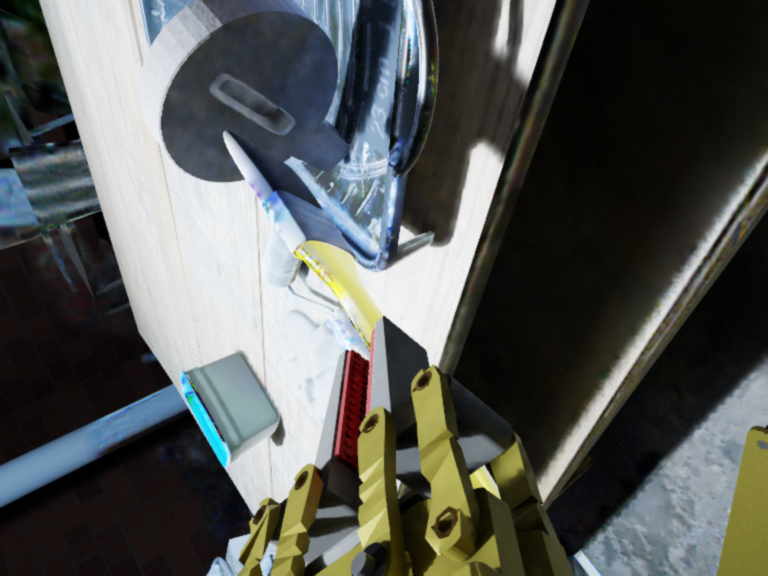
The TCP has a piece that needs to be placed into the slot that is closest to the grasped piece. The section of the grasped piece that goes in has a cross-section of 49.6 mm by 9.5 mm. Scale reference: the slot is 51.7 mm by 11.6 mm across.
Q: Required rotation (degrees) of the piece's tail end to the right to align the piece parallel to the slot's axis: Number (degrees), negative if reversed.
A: 4
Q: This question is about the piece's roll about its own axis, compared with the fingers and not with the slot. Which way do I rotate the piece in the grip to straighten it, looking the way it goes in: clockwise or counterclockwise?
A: counterclockwise
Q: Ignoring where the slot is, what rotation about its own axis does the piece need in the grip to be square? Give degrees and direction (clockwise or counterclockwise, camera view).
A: 7° counterclockwise
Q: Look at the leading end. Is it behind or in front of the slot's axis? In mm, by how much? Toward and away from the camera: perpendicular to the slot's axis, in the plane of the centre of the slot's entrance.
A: behind, 6.7 mm
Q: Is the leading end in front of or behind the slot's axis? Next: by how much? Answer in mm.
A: behind, 6.7 mm
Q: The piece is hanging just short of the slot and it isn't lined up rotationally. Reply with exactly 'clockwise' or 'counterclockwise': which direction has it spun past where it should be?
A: clockwise
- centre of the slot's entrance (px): (256, 107)
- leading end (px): (257, 151)
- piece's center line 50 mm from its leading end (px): (307, 227)
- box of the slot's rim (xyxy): [215, 77, 291, 132]
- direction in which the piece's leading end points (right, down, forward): [-0.53, -0.77, 0.35]
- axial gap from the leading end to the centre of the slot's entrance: 14.8 mm
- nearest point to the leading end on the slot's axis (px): (272, 127)
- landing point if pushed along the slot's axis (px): (242, 131)
